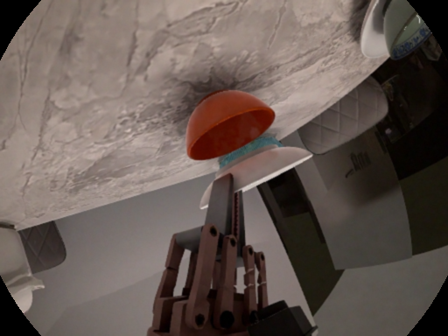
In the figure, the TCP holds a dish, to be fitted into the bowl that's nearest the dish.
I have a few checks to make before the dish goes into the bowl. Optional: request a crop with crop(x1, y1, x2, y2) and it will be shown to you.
crop(170, 80, 330, 240)
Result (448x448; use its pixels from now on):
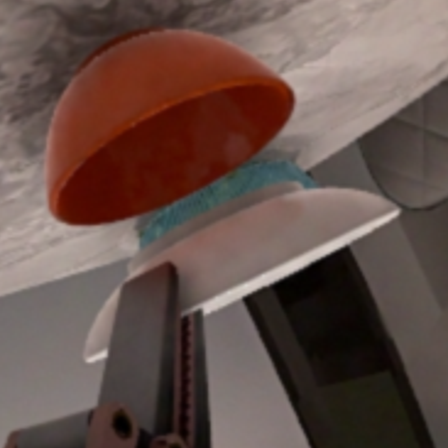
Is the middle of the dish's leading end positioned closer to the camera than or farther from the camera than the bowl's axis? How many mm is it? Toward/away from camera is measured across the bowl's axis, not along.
Can't tell exactly from this view: somewhere between 14.0 mm farther and 28.0 mm farther. A closer look or another angle would help.
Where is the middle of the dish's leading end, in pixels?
(215, 228)
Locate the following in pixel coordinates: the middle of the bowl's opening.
(178, 163)
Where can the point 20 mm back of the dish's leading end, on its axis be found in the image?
(234, 268)
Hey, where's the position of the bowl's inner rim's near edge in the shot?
(152, 115)
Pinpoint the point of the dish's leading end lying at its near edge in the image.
(207, 210)
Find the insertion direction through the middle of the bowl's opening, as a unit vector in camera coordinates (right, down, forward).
[-0.41, -0.89, 0.19]
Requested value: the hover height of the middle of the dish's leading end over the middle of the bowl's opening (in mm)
28.7
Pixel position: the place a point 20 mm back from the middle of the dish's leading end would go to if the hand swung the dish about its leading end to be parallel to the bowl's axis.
(234, 267)
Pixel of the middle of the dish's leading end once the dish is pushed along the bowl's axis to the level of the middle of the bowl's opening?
(188, 174)
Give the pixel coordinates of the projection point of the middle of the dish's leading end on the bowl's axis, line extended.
(207, 222)
